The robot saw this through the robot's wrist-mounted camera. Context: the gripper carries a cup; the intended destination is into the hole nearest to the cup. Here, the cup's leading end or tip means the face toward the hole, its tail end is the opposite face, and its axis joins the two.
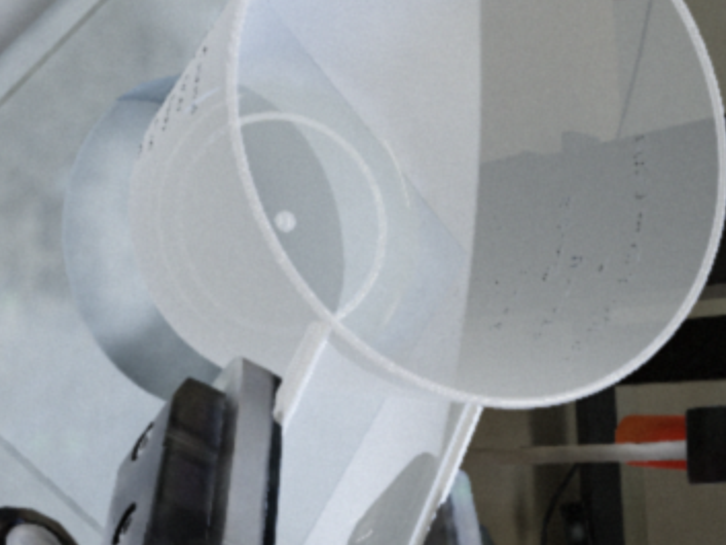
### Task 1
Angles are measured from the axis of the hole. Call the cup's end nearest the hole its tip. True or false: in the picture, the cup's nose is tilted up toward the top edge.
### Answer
False

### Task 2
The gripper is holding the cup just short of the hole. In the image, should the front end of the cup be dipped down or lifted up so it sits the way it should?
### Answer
up

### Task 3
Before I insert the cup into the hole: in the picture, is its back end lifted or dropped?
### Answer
Lifted

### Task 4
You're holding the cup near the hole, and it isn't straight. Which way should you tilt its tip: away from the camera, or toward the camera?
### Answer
toward

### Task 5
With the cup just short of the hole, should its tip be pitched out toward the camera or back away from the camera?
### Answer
Out toward the camera

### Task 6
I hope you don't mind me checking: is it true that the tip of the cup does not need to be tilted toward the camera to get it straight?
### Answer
No
